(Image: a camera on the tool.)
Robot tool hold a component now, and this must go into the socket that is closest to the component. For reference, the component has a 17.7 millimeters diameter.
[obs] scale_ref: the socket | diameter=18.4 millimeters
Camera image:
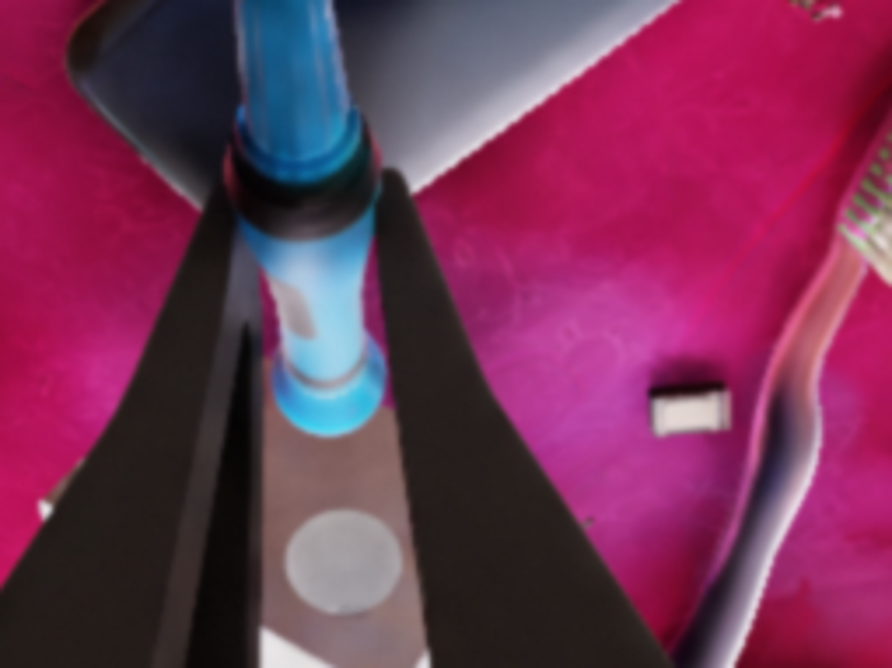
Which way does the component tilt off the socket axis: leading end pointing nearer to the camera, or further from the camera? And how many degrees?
further, 27°

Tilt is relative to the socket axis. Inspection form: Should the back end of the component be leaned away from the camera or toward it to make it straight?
The back end should be leaned 27° away from the camera.

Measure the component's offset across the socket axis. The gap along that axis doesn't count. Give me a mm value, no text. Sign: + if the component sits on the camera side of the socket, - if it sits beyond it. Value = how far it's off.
-6

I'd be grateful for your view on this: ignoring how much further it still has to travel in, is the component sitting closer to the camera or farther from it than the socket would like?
farther
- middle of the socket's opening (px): (343, 559)
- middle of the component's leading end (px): (328, 376)
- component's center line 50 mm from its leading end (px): (310, 224)
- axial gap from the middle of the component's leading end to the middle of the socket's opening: 32 mm
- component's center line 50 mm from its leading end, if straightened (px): (304, 89)
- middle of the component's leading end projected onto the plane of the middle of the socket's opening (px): (340, 528)
